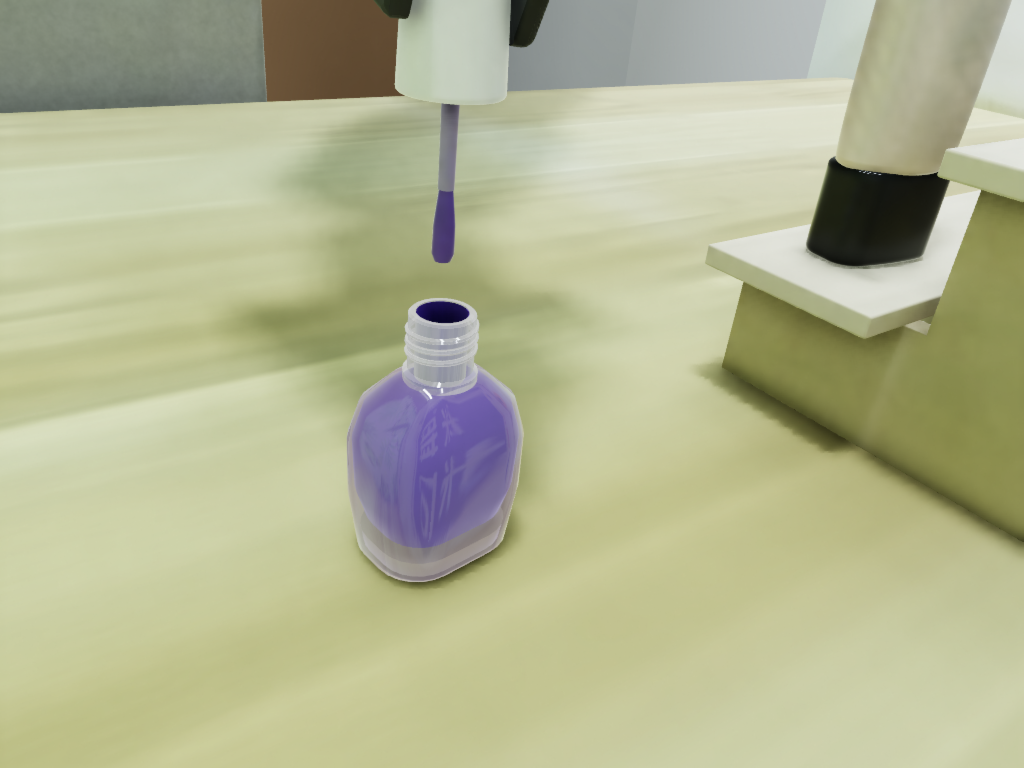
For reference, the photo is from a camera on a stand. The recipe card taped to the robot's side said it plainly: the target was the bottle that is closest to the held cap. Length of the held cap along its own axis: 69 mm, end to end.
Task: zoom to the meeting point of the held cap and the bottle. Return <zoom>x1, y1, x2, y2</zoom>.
<zoom>310, 70, 590, 350</zoom>
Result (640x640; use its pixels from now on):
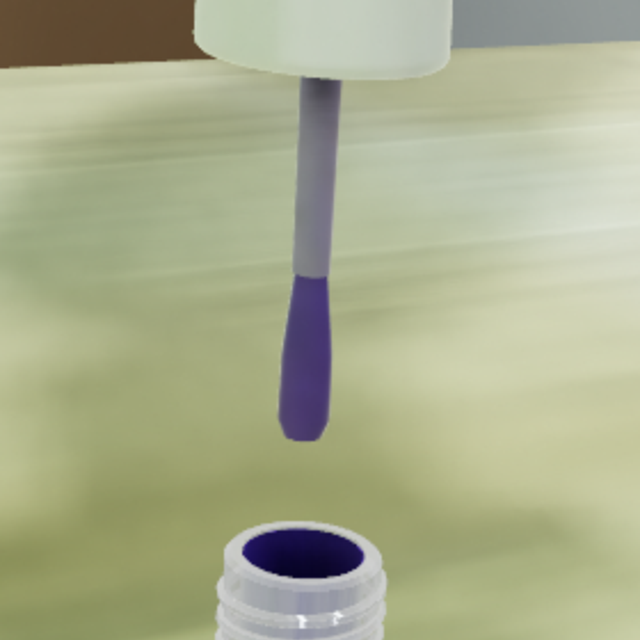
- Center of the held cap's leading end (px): (302, 435)
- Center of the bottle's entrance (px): (303, 551)
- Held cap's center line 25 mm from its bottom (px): (320, 92)
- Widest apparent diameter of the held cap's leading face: 53 px
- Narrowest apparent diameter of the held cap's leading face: 19 px
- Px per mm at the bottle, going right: 13.2
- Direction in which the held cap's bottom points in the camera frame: [-0.09, 0.87, 0.49]
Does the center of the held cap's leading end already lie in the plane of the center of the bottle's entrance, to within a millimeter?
No
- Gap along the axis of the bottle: 8 mm
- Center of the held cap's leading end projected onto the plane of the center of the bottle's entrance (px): (297, 535)
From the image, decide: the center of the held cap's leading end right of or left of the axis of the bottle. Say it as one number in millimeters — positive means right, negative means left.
-1
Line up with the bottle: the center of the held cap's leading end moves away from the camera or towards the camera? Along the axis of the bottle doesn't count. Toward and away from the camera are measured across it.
Towards
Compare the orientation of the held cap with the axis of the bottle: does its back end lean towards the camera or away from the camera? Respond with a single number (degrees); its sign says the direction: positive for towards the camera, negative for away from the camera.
0
